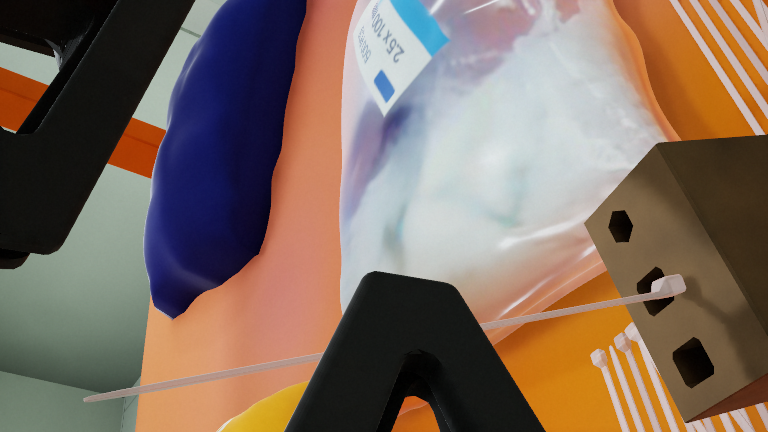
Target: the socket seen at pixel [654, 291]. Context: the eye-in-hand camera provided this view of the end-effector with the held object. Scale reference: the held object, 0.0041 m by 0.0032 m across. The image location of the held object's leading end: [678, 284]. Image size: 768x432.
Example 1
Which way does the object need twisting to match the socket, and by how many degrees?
Counterclockwise, 13°
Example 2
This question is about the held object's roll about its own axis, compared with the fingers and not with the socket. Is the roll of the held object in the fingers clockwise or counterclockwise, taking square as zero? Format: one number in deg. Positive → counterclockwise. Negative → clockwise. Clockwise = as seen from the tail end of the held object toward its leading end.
-17
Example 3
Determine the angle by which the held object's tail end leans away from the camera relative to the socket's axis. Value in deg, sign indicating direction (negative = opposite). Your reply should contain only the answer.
0
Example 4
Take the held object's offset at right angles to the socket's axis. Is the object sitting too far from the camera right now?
No
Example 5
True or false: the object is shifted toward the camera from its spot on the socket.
True
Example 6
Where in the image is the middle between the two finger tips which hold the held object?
[415, 288]
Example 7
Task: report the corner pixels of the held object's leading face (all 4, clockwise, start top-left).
[667, 279], [683, 272], [689, 290], [673, 296]
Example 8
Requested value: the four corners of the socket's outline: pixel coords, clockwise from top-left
[634, 285], [658, 264], [676, 298], [651, 318]
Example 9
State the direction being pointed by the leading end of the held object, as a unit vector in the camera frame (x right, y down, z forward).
[0.90, -0.10, 0.43]
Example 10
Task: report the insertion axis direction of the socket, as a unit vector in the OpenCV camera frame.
[0.90, -0.09, 0.42]
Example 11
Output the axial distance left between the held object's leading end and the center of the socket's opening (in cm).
0.15
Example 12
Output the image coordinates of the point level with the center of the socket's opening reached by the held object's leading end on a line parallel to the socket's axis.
[684, 283]
